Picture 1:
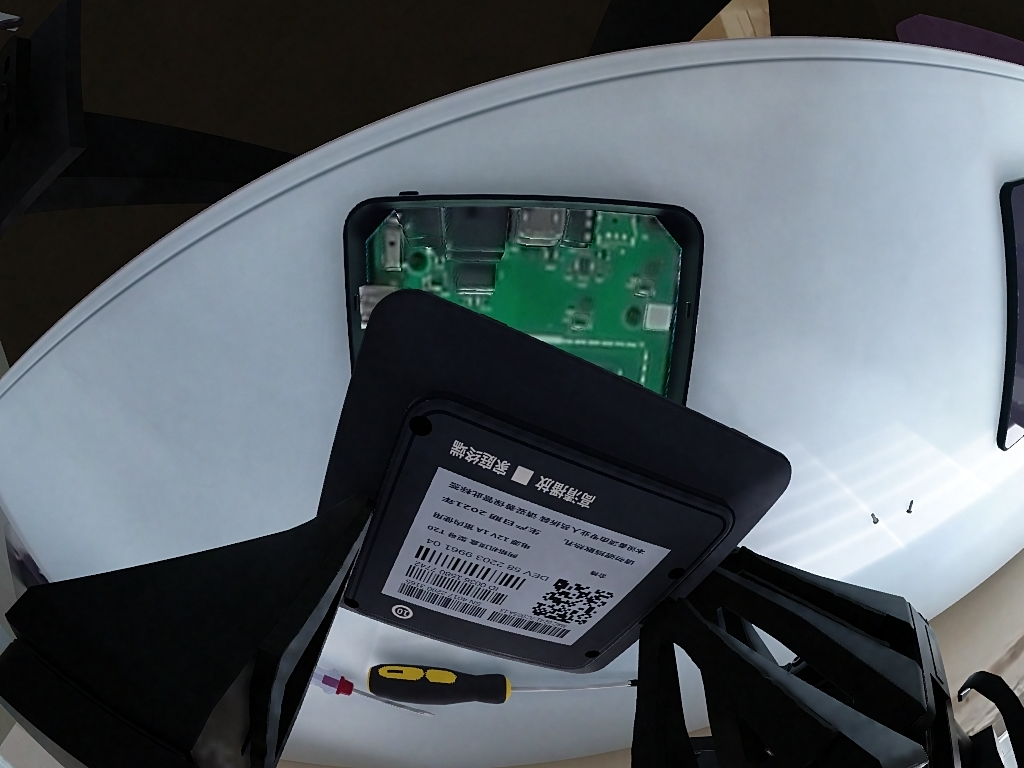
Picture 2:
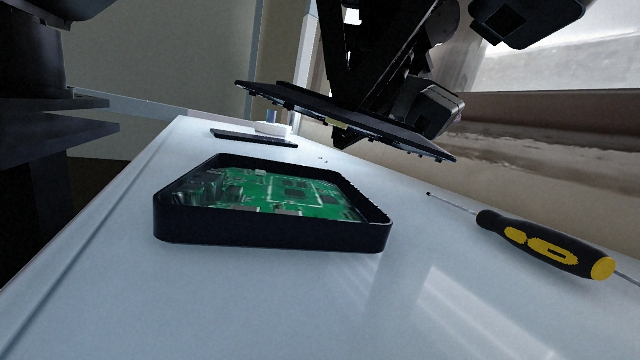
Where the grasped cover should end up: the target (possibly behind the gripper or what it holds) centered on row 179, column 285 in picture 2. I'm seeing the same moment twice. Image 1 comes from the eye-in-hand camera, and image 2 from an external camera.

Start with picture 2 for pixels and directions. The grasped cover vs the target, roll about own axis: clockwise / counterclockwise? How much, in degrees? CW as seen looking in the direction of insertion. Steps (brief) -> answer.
Across its leading end, its midline runs from (273, 105) to (419, 158)
Matched to the target, that would run from (265, 102) to (405, 154)
So it's rolled about 23° clockwise
So: Clockwise, 23°
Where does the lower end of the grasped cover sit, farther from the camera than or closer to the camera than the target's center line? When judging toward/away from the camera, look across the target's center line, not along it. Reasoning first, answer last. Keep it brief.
Picture 2: leading end at (343, 131), target at (285, 179)
Picture 1: leading end at (523, 542), target at (521, 376)
Let g be the gap along the axis, d the offset away from picture 2's camera, and s the offset to the right in picture 2
s ≈ 32.1 mm
In picture 2 it looks 38.8 mm out along the axis: 0.96 g + 0.28 d - 0.03 s = 38.8
In picture 1 it looks -0.8 mm across the axis (right is positive): 0.96 d - 0.27 s = -0.8
Solving: g = 39.0 mm, d = 8.2 mm
So: Farther
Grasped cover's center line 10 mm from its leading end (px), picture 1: (522, 571)
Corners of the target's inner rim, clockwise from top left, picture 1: (345, 204), (702, 211), (662, 516), (372, 512)
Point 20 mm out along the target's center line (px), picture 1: (522, 400)
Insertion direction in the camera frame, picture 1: [0.01, -0.33, 0.94]
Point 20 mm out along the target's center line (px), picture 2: (290, 150)
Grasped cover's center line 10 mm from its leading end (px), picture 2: (348, 116)
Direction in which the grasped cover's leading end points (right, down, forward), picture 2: [-0.33, 0.91, 0.24]
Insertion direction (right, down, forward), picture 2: [-0.21, 0.94, 0.25]
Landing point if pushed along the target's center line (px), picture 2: (330, 185)
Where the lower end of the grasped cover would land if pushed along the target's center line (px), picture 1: (522, 469)
